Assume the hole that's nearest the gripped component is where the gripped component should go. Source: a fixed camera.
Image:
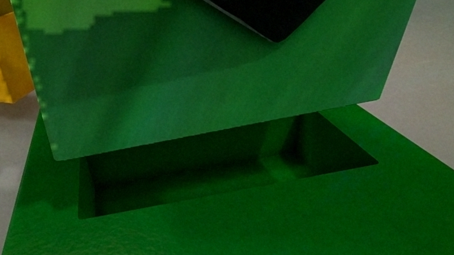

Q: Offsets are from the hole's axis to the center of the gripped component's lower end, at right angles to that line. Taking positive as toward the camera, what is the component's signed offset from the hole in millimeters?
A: +1.3 mm

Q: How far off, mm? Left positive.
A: 2.0 mm

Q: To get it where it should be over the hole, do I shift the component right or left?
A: right

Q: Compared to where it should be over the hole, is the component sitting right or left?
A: left

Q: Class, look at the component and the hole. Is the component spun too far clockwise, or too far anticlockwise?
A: anticlockwise

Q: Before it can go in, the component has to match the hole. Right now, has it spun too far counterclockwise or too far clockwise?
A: counterclockwise

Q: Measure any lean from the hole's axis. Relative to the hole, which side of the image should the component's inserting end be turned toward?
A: Right

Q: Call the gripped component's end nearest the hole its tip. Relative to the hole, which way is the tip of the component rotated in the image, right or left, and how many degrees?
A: Left, 3 degrees

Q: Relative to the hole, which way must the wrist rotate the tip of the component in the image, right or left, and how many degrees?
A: Right, 3 degrees
